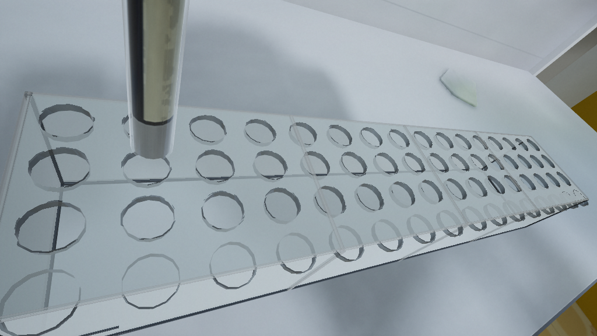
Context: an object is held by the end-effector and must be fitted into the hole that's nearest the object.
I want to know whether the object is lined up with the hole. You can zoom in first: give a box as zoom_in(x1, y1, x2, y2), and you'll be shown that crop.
zoom_in(30, 30, 230, 230)
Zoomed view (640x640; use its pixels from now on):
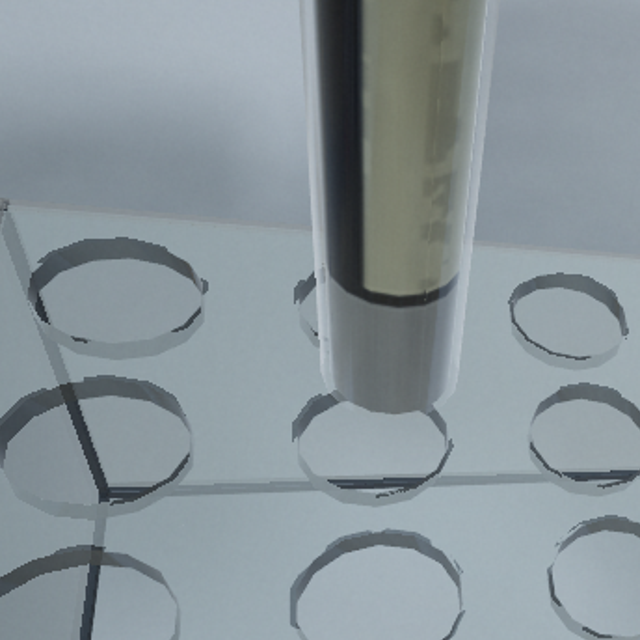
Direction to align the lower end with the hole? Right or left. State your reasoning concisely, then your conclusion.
Lower end at (391, 371), hole at (374, 436)
Gap along the axis ≈ 10.6 mm
Pushed straight in, it lands at (390, 448)
Its miss has a component of 15.5 px right
Scale that way ≈ 12.97 px/mm
Offset = 15.5 / 12.97 = 1.2 mm
Final answer: Left
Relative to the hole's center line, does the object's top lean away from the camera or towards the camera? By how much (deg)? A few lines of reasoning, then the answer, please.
If it were straight, the object would be seen about 39° from end-on
It's seen about 39° from end-on
Its top leans 39 - 39 = 0°
Final answer: 0 degrees
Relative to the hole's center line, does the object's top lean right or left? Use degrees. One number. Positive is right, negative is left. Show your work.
Lower end at (391, 371)
20 mm back along its center line: (397, 168)
If it were straight, that would be at (396, 170)
The difference has a component of 1.6 px right
At about 18.07 px/mm, that's 1.6 / 18.07 = 0.1 mm
Its top leans asin(0.1 / 20) = 0° that way
Final answer: 0
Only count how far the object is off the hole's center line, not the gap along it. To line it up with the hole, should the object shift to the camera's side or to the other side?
the other side
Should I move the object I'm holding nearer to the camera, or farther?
I should move it farther.
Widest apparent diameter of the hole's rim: 151 px
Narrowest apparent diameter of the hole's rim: 109 px
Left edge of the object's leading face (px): (320, 368)
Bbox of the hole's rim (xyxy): [297, 383, 447, 493]
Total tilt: 1 degree
